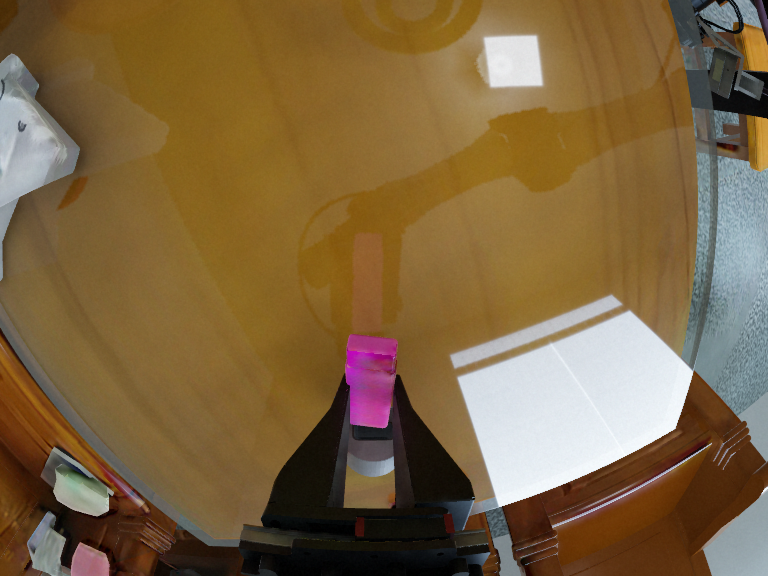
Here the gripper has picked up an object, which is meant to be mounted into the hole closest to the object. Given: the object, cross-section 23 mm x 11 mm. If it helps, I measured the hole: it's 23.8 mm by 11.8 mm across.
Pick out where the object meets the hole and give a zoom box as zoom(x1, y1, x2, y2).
zoom(310, 320, 450, 460)
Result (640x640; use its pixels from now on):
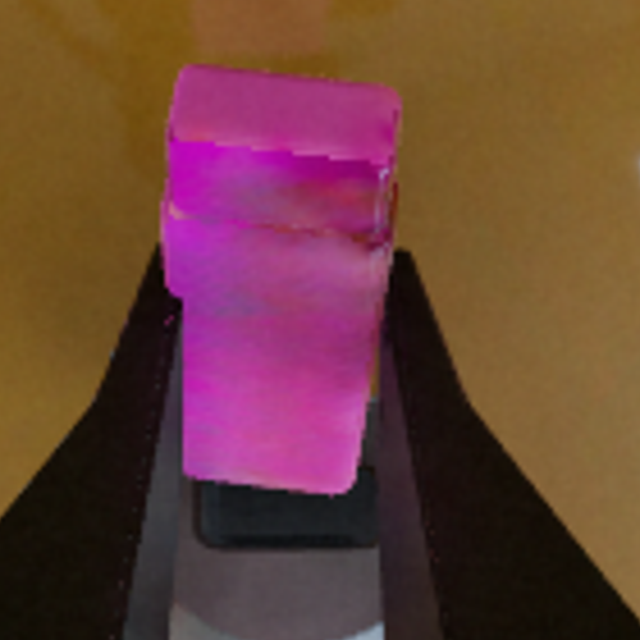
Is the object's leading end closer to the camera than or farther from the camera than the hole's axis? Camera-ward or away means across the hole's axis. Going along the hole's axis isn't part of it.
farther
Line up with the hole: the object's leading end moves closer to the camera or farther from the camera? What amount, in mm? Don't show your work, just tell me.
closer, 1.9 mm
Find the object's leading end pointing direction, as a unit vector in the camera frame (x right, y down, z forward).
[-0.06, 0.70, 0.71]
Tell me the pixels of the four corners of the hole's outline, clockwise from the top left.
(203, 468), (376, 467), (381, 545), (202, 546)
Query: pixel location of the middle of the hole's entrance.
(291, 507)
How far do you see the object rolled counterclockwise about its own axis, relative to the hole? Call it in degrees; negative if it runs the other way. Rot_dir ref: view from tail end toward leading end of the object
-8
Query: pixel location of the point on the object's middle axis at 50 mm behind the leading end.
(277, 266)
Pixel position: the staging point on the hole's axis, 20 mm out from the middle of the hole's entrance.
(295, 443)
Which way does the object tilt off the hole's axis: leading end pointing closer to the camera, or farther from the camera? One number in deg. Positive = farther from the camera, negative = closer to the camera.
+2
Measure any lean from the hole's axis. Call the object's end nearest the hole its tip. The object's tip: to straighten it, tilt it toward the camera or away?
Toward, by 2°.
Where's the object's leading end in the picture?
(267, 455)
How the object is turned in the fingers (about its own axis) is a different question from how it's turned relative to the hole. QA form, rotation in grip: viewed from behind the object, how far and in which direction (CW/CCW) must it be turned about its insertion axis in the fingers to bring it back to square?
6° CCW
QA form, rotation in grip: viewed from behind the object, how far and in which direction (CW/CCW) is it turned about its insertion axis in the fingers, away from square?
6° CW
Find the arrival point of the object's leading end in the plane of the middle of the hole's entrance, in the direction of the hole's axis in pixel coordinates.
(266, 493)
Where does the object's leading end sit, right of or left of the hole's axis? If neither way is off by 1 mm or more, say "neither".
left
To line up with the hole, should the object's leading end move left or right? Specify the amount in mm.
right, 3.4 mm
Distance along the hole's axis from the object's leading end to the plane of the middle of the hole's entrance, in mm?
12.0 mm
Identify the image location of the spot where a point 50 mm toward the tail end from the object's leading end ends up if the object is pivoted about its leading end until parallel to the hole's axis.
(275, 248)
